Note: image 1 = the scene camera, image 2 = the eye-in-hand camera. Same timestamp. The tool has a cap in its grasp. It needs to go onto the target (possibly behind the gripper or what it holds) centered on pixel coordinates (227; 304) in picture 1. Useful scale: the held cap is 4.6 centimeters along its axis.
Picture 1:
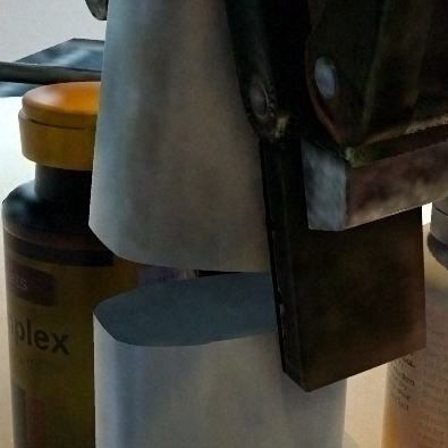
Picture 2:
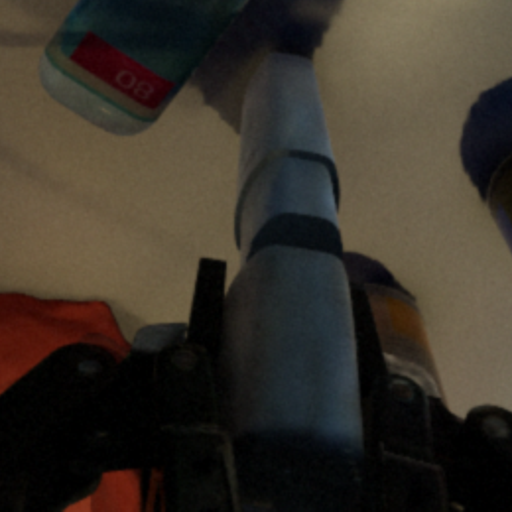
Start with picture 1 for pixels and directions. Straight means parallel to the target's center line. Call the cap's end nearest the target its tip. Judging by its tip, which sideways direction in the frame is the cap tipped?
Left
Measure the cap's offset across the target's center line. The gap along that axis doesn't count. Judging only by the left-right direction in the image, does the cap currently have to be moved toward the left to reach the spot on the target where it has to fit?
Yes
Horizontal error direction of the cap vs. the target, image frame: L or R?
R
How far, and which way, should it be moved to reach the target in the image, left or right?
2.4 mm left
